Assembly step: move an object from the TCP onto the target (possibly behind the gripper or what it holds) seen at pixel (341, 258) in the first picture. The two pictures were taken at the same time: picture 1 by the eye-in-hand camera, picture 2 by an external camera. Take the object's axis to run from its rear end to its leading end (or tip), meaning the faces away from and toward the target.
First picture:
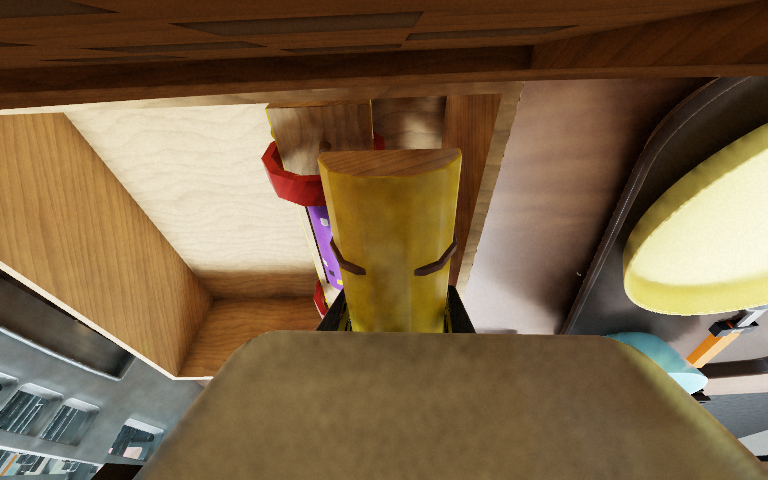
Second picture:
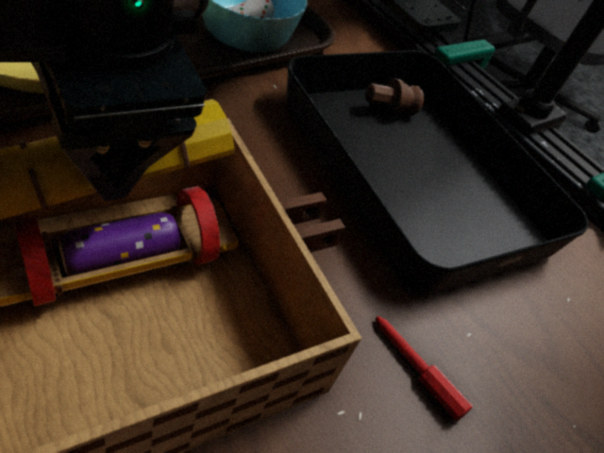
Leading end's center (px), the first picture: [396, 310]
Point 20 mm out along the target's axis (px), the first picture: [337, 289]
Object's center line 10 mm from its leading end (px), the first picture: [395, 328]
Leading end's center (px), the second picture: [108, 161]
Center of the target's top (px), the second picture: [120, 228]
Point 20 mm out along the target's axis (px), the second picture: [120, 207]
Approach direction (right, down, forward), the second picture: [-0.23, 0.65, 0.72]
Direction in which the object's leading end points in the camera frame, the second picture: [-0.15, 0.55, 0.82]
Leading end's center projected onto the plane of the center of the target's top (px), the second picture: [109, 197]
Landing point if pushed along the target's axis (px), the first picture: [394, 258]
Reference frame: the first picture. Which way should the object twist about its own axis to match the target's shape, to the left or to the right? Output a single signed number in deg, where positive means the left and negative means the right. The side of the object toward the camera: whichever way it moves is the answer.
-1
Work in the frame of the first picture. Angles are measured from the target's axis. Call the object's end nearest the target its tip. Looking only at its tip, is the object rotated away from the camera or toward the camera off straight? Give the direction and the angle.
Away from the camera, 7°
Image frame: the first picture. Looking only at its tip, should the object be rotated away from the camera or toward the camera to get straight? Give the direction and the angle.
Toward the camera, 7°
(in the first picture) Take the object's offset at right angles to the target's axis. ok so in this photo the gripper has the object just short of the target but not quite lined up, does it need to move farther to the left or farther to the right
farther to the left
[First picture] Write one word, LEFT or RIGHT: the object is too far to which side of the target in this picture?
RIGHT
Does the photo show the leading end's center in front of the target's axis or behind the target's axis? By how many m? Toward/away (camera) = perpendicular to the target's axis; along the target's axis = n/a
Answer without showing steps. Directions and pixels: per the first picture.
0.0022 m in front
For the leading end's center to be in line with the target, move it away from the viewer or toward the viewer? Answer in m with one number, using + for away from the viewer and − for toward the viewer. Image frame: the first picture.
+0.0022
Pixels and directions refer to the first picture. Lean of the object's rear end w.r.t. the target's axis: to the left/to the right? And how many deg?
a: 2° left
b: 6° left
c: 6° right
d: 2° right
b
